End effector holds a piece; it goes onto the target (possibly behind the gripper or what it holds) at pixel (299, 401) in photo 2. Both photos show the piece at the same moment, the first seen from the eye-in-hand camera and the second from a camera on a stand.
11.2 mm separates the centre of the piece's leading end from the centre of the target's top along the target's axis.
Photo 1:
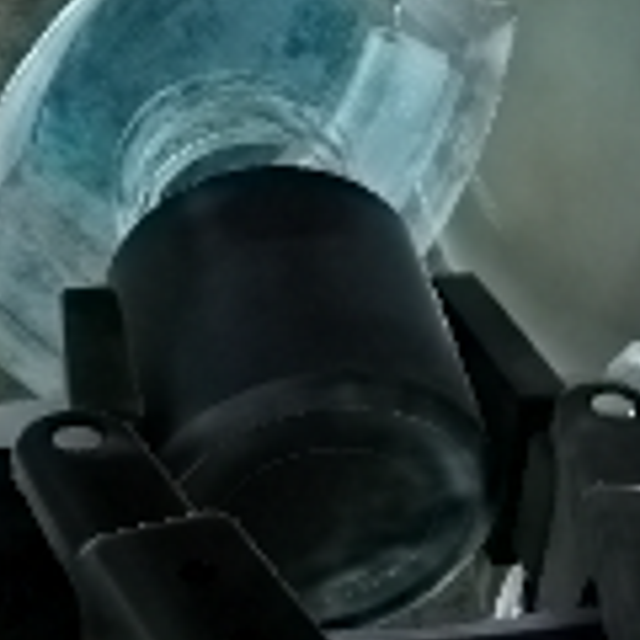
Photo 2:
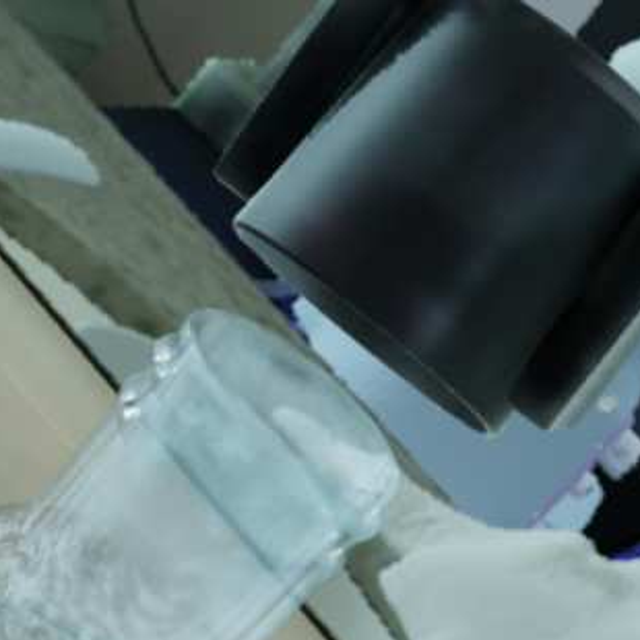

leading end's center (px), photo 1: (263, 298)
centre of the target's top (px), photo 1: (255, 254)
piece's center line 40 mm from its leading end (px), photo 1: (319, 516)
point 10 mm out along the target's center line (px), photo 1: (260, 273)
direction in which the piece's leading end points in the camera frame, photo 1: [-0.03, -0.54, 0.84]
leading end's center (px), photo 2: (361, 332)
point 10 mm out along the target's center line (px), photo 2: (349, 343)
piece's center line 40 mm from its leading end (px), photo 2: (564, 86)
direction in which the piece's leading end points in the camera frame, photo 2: [-0.64, 0.77, 0.02]
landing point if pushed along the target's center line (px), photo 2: (305, 396)
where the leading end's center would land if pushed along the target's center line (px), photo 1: (257, 276)

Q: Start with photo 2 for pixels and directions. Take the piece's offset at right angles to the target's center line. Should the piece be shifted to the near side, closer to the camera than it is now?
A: Yes

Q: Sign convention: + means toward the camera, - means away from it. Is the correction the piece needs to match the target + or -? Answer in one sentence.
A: The correction is +.

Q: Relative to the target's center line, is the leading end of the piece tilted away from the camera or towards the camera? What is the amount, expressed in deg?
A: towards, 21.0 degrees
